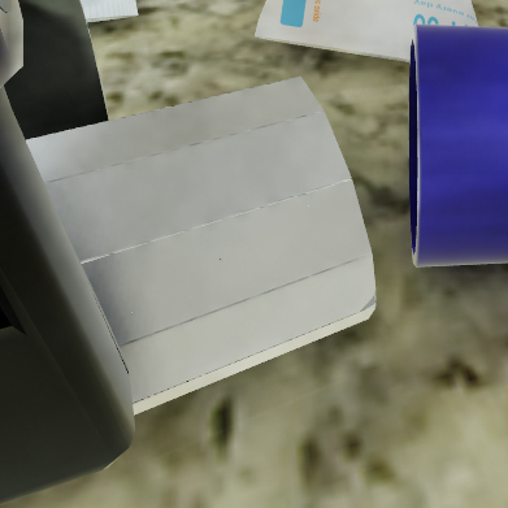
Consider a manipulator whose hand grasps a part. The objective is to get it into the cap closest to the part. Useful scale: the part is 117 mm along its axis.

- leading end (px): x=328, y=197
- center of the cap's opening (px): x=413, y=147
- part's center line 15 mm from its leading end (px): x=208, y=236
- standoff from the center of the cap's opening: 12 mm
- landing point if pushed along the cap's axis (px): x=418, y=196
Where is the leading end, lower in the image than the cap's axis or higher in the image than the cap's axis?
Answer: lower
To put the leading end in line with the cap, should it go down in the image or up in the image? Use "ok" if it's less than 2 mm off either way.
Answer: up
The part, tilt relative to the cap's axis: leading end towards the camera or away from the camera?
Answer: away
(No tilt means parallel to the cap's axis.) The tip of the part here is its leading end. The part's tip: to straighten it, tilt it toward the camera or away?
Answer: Toward, by 17°.
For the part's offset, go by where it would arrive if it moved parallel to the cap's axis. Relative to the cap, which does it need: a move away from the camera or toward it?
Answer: away
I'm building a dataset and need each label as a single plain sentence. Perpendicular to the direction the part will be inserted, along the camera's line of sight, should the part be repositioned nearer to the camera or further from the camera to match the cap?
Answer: It should be repositioned further from the camera.
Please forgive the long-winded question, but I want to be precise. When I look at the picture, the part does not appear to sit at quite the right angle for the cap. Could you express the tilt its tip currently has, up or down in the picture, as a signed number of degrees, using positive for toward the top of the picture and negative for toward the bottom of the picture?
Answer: +17°
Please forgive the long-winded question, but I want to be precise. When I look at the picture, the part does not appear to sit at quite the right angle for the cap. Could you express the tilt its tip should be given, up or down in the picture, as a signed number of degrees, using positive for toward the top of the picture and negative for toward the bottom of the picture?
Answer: -17°
